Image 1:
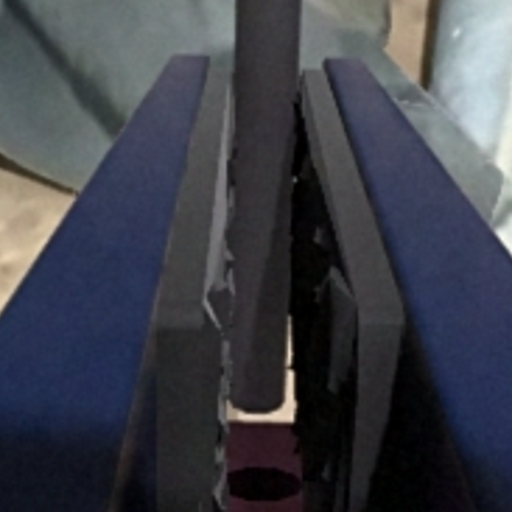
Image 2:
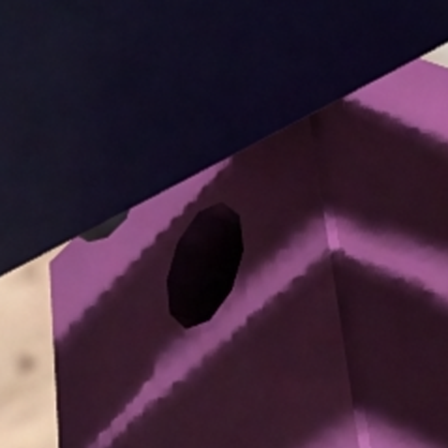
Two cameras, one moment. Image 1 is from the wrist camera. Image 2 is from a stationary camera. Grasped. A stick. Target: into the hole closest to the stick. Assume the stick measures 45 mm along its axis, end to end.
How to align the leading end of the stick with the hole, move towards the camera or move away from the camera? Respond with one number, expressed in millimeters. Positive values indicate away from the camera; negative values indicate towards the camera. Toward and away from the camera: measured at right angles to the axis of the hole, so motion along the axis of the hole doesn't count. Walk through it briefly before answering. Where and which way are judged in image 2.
Image 2: leading end at (105, 201), hole at (203, 265)
Image 1: leading end at (256, 399), hole at (260, 483)
Let g be the gap along the axis, d the offset away from image 2's camera, and s the offset downward in image 2
s ≈ -2.2 mm
In image 2 it looks 7.4 mm out along the axis: 0.87 g + 0.5 d = 7.4
In image 1 it looks -0.5 mm across the axis (right is positive): 0.64 d - 0.77 s = -0.5
Solving: g = 10.5 mm, d = -3.4 mm
Answer: 3.4

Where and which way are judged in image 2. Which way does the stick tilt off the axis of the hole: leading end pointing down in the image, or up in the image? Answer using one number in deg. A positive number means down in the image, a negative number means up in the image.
9

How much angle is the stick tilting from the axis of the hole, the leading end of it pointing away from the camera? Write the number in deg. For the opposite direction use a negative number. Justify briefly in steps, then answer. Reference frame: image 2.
If it were straight, the stick would be seen about 63° from end-on
It's seen about 54° from end-on
Its tail end leans 63 - 54 = 9° towards the camera, so its leading end points away from the camera
Answer: 9
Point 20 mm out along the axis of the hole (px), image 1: (262, 300)
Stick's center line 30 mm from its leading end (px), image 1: (265, 113)
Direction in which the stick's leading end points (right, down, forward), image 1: [-0.01, 0.95, 0.31]
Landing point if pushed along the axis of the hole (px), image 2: (238, 242)
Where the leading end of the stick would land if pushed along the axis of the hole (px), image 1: (255, 499)
